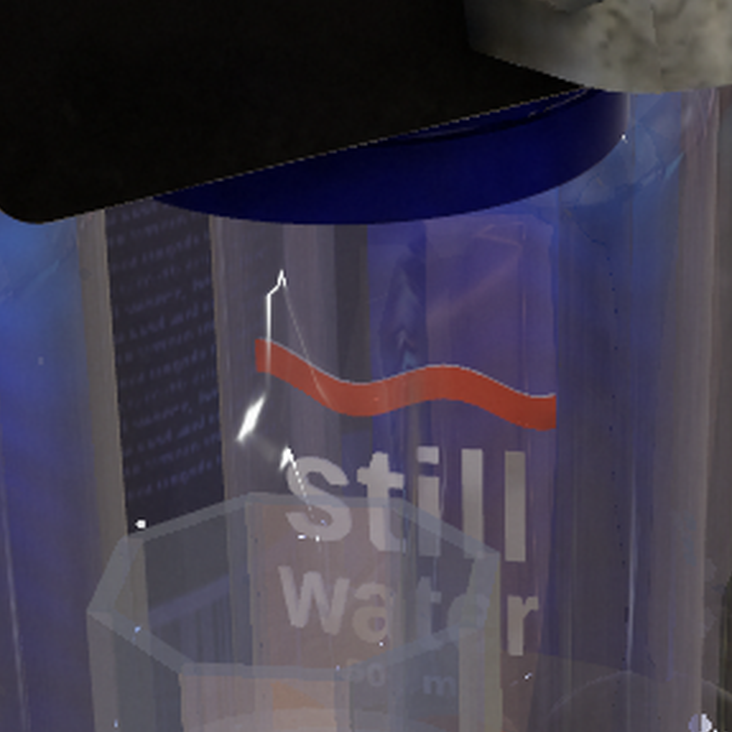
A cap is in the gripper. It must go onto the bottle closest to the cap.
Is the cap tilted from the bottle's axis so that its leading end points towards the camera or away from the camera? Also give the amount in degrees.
1° away

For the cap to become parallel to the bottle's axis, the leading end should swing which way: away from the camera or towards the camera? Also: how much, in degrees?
1° towards

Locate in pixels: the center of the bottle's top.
(296, 581)

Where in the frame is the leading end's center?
(349, 122)

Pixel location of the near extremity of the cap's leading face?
(356, 227)

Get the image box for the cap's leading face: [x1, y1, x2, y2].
[71, 32, 628, 227]

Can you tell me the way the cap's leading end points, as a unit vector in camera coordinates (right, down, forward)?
[0.02, 0.87, 0.50]

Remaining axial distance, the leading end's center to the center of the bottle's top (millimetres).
27 mm

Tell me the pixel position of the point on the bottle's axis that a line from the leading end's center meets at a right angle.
(276, 126)

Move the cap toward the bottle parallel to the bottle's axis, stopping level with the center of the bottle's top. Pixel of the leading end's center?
(363, 577)
